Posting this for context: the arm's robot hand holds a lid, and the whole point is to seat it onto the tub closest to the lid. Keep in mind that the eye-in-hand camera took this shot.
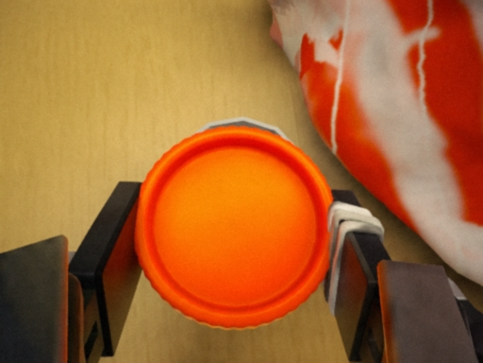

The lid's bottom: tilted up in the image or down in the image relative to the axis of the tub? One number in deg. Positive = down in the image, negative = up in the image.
1
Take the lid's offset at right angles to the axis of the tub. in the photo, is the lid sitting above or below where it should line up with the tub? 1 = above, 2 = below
2
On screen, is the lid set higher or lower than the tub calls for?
lower
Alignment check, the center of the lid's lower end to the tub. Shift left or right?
Right
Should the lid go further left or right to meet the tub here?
right
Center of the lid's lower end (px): (235, 226)
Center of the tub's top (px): (239, 182)
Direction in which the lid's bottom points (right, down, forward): [-0.04, 0.33, 0.94]
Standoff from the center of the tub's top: 14 mm
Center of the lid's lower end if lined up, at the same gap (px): (240, 166)
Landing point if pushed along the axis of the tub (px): (234, 236)
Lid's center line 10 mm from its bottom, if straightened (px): (235, 218)
